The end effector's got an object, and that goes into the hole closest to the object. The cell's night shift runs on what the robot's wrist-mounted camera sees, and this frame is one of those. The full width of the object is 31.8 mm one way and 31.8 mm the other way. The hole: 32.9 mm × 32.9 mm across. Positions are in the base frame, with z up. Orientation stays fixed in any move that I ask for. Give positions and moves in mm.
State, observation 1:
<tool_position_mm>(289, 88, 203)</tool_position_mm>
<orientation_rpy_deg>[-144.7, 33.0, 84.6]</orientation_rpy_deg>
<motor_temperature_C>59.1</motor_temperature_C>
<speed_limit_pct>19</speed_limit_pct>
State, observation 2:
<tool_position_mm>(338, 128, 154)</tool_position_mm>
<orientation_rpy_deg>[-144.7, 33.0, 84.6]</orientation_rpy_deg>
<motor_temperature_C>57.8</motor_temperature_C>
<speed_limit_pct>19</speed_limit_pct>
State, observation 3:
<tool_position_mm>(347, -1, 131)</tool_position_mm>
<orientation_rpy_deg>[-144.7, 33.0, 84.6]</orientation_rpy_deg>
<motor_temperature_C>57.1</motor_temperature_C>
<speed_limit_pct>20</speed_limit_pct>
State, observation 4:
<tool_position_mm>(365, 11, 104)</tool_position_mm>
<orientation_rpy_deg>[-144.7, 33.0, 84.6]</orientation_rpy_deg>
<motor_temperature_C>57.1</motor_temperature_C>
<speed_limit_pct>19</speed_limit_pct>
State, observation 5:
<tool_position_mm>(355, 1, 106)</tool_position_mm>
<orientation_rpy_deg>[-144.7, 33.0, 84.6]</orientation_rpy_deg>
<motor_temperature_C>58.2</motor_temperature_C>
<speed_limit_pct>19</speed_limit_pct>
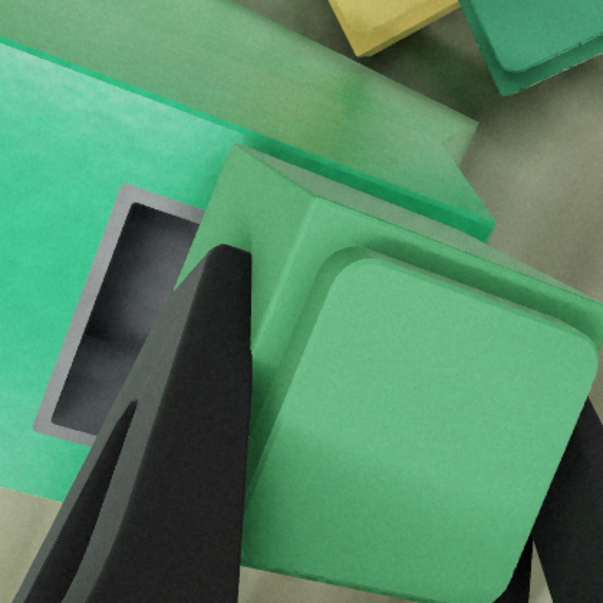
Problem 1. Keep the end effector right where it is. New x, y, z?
(355, 1, 106)

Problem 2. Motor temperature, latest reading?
58.2 C

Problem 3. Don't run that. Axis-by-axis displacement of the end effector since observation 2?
(17, -127, -48)

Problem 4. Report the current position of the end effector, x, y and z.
(355, 1, 106)
